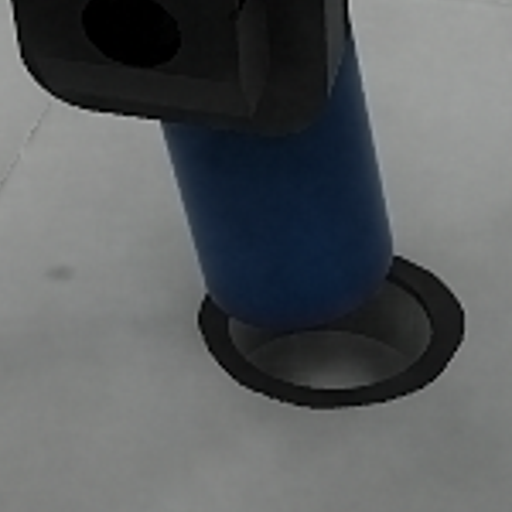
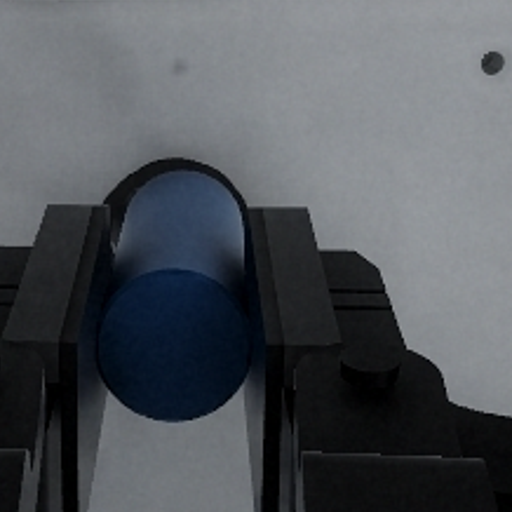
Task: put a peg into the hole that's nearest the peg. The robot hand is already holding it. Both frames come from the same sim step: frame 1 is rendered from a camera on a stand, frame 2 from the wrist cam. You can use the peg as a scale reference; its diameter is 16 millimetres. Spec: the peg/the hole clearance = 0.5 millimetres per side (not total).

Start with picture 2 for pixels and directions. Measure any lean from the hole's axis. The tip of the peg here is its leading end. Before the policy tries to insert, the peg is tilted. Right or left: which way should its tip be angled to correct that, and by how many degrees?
Left, 6 degrees

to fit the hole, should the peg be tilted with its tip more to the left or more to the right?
left

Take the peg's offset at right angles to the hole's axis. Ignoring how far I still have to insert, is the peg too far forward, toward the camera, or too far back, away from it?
It's too far forward.

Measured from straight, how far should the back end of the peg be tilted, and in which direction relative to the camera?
11°, away from the camera

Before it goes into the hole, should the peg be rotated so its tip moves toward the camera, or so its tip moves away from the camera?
It should be rotated so its tip moves toward the camera.

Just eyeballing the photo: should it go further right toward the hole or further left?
It should go further left.
